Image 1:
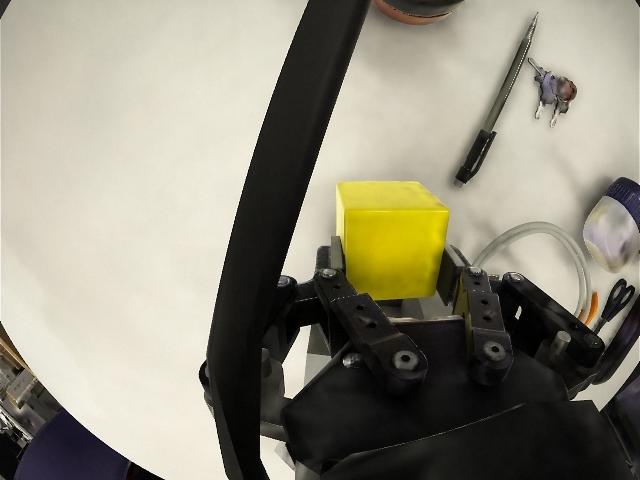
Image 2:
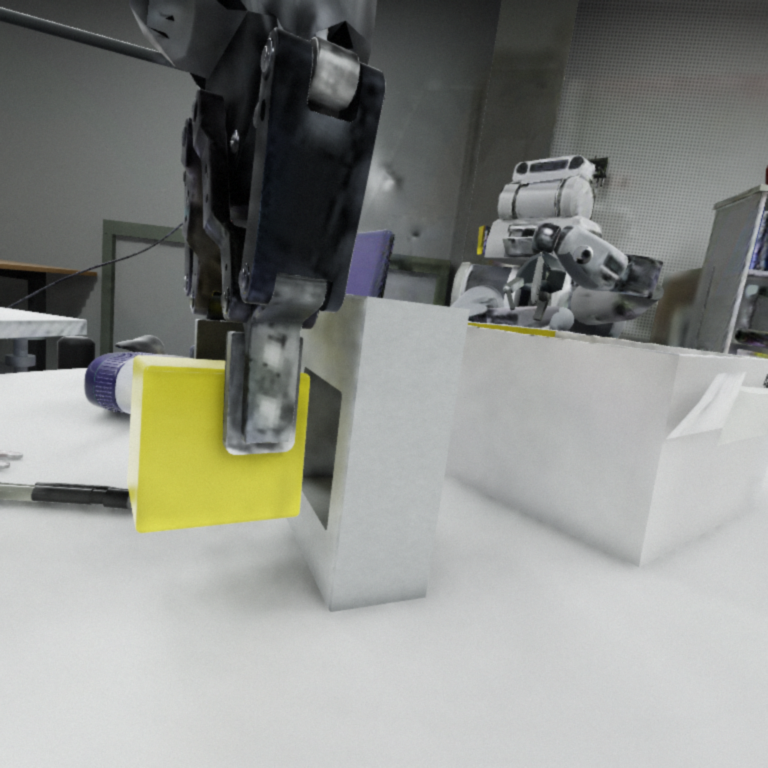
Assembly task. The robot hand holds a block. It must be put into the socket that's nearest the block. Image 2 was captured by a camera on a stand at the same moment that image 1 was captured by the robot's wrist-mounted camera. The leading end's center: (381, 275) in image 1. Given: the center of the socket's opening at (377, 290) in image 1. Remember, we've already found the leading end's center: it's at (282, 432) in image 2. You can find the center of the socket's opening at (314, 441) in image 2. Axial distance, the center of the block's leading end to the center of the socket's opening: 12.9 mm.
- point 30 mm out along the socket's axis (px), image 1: (386, 246)
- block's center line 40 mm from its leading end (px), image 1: (387, 210)
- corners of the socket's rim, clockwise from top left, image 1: (336, 265), (409, 273), (425, 319), (334, 311)
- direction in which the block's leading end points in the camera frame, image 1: [0.02, 0.90, 0.44]
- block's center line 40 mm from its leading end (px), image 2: (167, 433)
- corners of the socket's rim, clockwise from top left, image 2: (304, 366), (342, 392), (326, 532), (293, 477)
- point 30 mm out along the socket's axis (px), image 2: (234, 441)
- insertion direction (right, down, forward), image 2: [0.91, 0.04, 0.41]
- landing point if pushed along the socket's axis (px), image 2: (315, 432)
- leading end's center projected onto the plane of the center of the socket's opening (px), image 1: (377, 293)
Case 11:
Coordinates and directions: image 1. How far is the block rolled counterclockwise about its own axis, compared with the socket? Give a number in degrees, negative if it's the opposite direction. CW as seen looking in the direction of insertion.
6
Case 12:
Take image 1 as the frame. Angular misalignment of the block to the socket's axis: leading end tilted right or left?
right
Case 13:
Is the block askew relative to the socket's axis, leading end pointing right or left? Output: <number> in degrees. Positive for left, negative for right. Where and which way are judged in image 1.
-6
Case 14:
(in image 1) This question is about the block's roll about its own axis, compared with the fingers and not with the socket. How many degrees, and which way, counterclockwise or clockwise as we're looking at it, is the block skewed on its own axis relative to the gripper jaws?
3 degrees counterclockwise
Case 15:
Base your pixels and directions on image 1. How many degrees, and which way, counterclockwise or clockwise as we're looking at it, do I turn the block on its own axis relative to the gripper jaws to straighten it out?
3 degrees clockwise
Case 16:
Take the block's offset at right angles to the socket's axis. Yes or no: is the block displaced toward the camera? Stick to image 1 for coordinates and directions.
Yes
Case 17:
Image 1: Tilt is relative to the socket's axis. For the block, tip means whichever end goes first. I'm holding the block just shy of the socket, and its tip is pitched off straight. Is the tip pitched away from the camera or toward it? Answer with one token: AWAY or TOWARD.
AWAY
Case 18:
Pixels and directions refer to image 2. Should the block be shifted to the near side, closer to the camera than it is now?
No
